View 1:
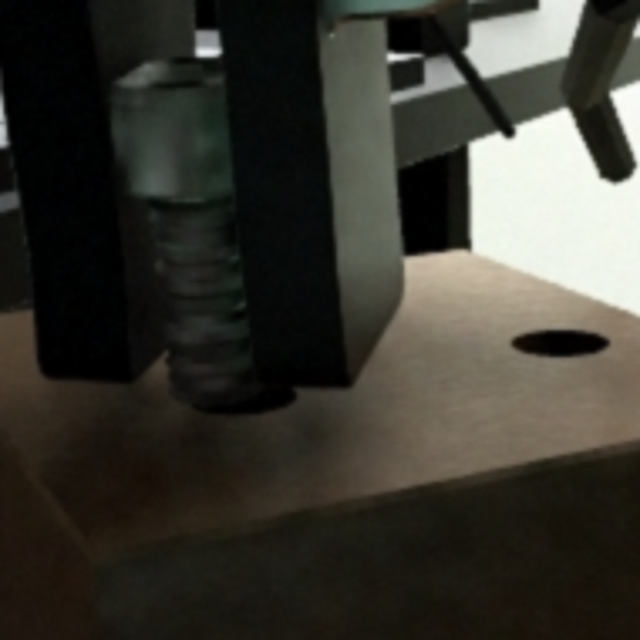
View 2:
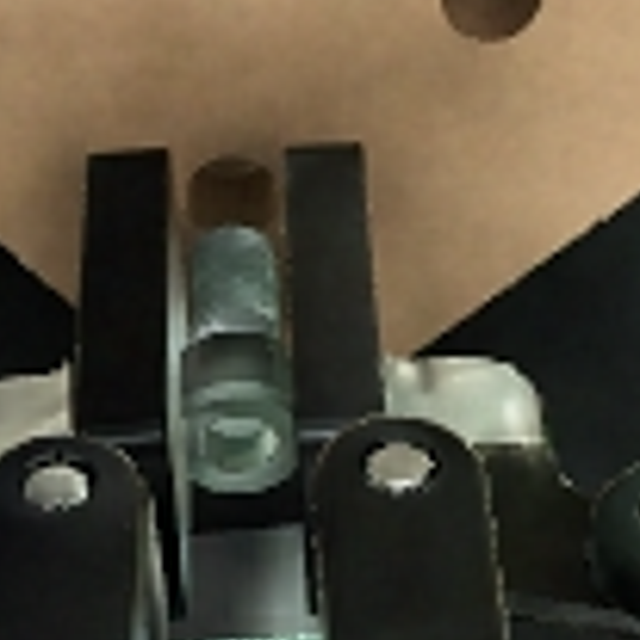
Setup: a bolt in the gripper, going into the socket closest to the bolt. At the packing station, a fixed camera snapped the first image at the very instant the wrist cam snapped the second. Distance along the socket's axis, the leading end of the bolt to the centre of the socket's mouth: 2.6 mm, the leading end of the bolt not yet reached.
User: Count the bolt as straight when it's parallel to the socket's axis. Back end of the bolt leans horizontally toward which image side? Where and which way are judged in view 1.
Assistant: Left
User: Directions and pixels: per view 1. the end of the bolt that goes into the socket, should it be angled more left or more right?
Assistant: left
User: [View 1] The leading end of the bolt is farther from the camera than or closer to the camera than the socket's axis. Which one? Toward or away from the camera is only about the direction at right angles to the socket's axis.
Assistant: Closer
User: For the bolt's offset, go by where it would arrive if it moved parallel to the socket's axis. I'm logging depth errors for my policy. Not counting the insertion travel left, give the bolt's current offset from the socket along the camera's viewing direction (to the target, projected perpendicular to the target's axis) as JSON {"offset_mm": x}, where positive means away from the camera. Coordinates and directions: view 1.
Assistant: {"offset_mm": -5}
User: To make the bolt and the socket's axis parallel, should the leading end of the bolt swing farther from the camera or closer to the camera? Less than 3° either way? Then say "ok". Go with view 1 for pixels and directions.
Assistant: Closer
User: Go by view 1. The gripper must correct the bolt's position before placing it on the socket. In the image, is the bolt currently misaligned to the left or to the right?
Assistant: To the left
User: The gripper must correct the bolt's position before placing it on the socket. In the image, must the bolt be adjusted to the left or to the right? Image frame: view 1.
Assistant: To the right
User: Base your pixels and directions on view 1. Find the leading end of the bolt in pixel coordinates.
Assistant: [218, 385]
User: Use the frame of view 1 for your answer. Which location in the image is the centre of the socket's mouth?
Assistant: [243, 398]
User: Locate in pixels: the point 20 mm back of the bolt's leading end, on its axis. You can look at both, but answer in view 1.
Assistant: [193, 136]
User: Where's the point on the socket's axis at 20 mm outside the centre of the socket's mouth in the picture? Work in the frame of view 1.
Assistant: [230, 153]
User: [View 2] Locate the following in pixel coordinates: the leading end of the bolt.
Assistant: [232, 259]
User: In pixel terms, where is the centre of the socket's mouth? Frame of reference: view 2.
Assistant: [232, 198]
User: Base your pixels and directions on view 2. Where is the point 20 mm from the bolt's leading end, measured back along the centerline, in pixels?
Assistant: [237, 406]
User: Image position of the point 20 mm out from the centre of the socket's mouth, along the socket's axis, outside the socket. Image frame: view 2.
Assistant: [235, 320]
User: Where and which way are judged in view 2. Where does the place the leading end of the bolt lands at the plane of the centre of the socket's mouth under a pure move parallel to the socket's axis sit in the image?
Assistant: [232, 244]
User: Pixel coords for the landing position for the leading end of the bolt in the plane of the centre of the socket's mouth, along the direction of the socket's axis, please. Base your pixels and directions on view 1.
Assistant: [220, 417]
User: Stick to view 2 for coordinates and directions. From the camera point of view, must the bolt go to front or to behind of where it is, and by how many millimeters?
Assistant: To front, 5 mm
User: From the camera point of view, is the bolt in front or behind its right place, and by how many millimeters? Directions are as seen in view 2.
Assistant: Behind, 5 mm
